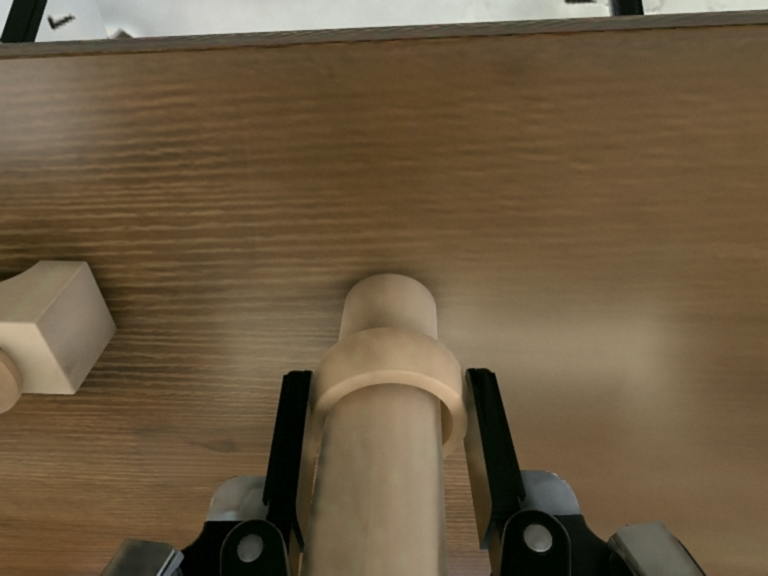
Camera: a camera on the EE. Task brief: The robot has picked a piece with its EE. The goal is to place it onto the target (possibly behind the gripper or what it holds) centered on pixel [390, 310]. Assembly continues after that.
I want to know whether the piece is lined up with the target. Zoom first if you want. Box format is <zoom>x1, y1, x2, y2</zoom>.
<zoom>250, 240, 480, 470</zoom>
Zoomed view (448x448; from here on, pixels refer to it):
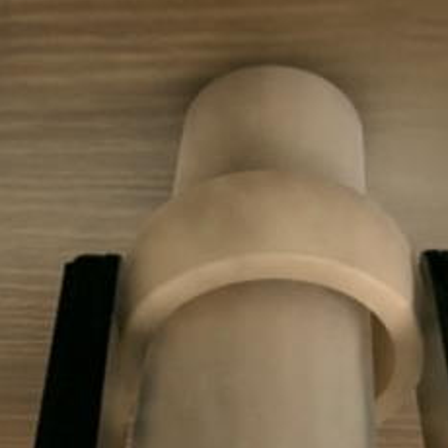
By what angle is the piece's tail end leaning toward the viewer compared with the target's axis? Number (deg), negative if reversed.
2
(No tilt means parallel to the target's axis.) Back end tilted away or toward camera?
toward
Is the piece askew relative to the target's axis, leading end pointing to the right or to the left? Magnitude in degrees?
left, 4°
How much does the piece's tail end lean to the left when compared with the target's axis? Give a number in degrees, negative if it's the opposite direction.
-4
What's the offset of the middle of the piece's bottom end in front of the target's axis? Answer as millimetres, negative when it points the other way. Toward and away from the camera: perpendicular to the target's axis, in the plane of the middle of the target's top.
0
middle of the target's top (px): (273, 136)
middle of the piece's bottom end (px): (268, 274)
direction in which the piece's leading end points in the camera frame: [-0.02, -0.60, 0.80]
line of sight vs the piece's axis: 47°
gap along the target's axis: 29 mm
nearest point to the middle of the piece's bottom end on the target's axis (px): (264, 273)
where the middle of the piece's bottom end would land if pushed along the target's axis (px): (276, 138)
